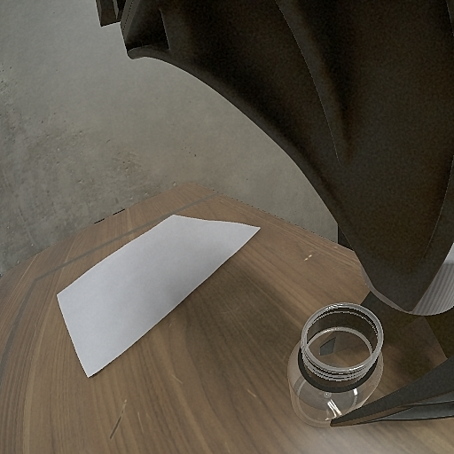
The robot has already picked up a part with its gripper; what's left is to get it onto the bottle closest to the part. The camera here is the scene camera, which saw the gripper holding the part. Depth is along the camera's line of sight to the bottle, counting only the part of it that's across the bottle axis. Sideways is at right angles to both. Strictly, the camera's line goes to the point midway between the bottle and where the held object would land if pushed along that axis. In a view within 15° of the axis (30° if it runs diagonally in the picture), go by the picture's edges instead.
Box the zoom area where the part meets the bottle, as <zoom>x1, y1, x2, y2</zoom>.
<zoom>184, 150, 454, 420</zoom>
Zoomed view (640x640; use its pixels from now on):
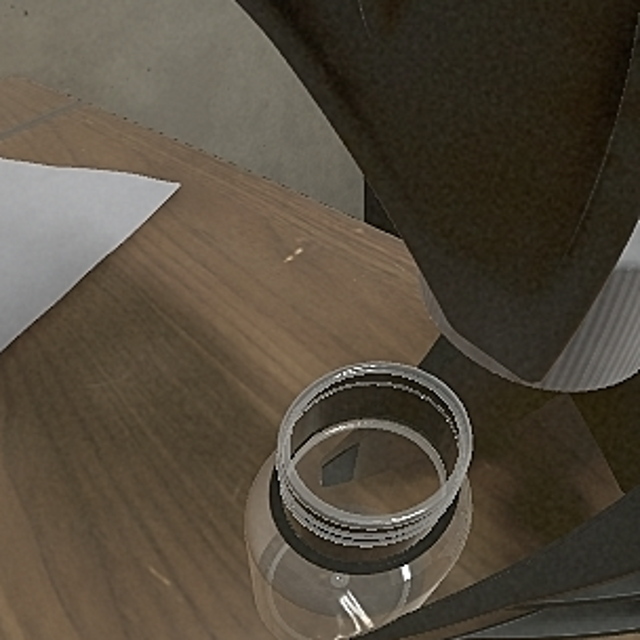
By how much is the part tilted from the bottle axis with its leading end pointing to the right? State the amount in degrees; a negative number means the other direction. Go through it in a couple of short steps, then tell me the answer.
Leading end at (552, 280)
10 mm back along its center line: (569, 215)
If it were straight, that would be at (568, 215)
The difference has a component of 0.2 px to the right
At about 7.38 px/mm, that's 0.2 / 7.38 = 0.0 mm
Its top leans asin(0.0 / 10) = 0° that way
=> 0
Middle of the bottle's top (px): (377, 434)
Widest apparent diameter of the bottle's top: 196 px
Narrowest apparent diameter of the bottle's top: 165 px
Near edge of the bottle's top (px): (333, 519)
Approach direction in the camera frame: [0.25, 0.86, 0.44]
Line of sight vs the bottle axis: 33°
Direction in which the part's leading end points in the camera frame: [0.25, 0.86, 0.45]
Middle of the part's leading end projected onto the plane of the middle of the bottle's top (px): (502, 414)
